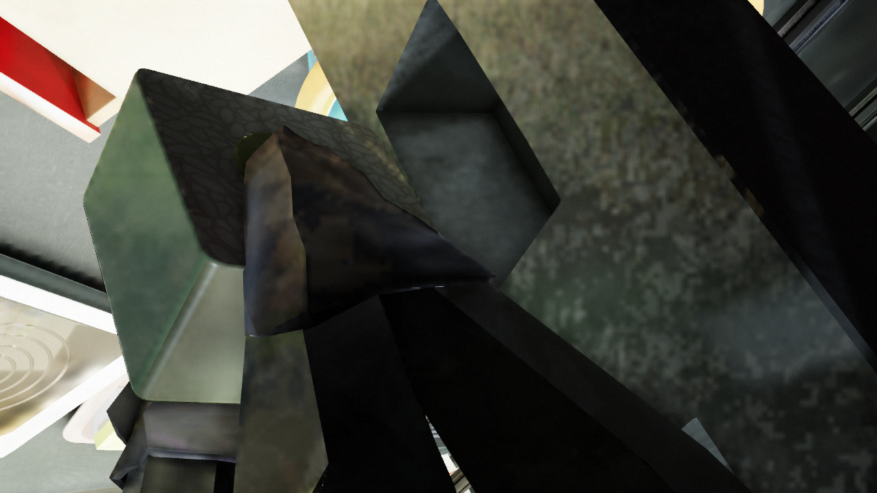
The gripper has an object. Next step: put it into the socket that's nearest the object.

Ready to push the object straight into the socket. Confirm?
No. Tilt the object's rear end 12° down in the image and 6° farther from the camera, pivoting on its leading end. Turn it 9° clockwise, as seen from its rear end. Shift the object 15.0 mm up in the image and 11.1 mm closer to the camera. Then push it straight in.

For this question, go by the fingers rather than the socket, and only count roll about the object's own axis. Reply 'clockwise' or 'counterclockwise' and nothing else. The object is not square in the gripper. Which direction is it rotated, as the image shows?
counterclockwise
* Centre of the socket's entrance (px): [455, 149]
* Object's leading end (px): [386, 261]
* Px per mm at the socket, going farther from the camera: 4.2
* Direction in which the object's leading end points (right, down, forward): [0.77, 0.13, 0.63]
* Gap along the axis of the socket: 5.4 mm
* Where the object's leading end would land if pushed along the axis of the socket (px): [418, 258]
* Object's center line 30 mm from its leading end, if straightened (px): [180, 279]
